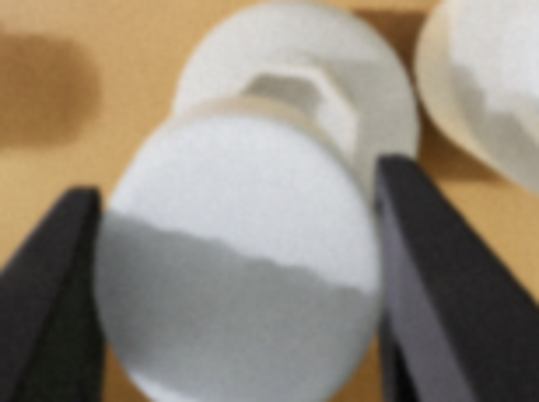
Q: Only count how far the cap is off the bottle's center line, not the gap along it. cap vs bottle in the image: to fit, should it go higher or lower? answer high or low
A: high

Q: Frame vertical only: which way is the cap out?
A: Toward the bottom

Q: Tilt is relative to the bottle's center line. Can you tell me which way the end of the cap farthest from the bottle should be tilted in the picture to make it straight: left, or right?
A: Left

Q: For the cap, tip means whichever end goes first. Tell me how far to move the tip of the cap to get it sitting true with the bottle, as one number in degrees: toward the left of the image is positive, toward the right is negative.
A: -6°

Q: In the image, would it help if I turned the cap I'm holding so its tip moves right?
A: Yes

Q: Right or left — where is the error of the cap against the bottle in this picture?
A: Left
